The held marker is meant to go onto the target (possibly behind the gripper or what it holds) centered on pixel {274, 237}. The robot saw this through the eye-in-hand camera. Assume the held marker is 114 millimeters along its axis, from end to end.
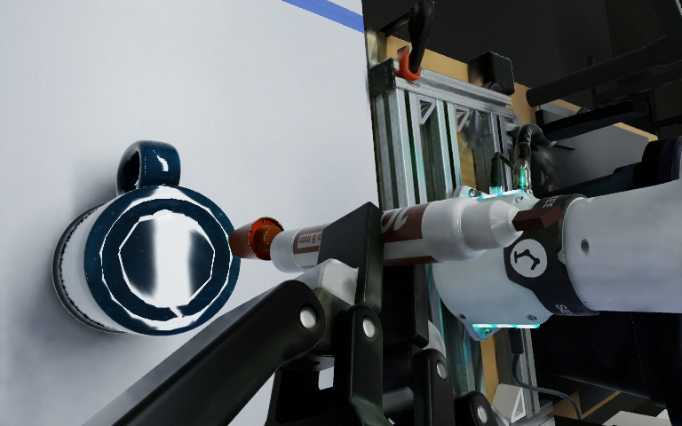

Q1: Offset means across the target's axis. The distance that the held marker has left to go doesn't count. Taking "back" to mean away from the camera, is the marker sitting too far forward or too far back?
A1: too far back
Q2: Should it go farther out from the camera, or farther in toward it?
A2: Farther in toward the camera, 5 mm.
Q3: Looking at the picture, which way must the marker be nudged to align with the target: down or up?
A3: Up
